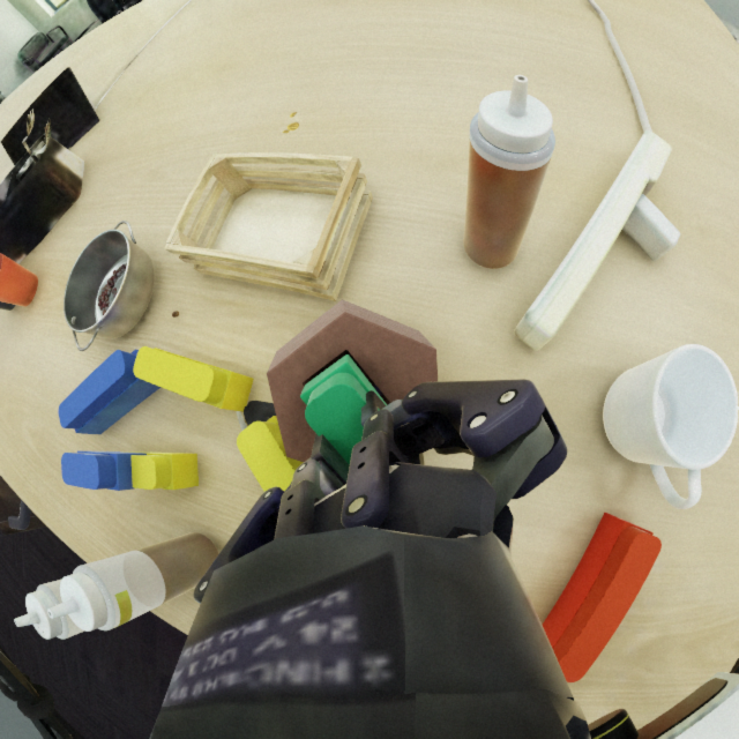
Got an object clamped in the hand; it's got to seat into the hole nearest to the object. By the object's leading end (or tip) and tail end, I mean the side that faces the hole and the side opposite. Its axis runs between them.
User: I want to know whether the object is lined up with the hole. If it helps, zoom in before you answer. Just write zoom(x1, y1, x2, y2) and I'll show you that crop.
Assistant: zoom(190, 300, 410, 520)
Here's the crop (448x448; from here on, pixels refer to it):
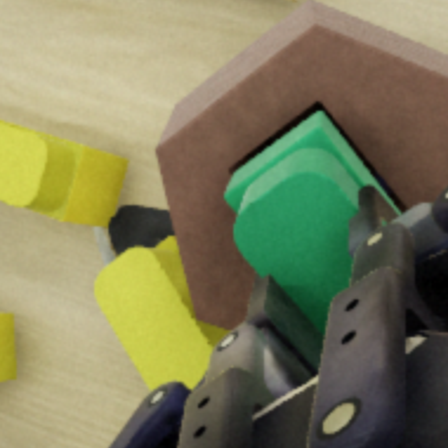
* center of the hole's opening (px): [342, 217]
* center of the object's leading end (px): [344, 228]
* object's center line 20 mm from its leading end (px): [344, 257]
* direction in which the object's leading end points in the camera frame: [-0.04, -0.26, 0.97]
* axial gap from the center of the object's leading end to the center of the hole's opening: 9.1 mm
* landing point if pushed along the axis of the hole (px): [341, 215]

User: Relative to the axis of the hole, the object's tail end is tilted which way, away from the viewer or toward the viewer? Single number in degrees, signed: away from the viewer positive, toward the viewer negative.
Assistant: -5

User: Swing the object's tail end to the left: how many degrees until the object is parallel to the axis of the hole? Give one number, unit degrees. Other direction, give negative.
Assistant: -3

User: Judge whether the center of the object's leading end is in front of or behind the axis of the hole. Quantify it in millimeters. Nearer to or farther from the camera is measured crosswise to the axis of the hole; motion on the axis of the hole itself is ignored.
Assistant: 0.7 mm in front
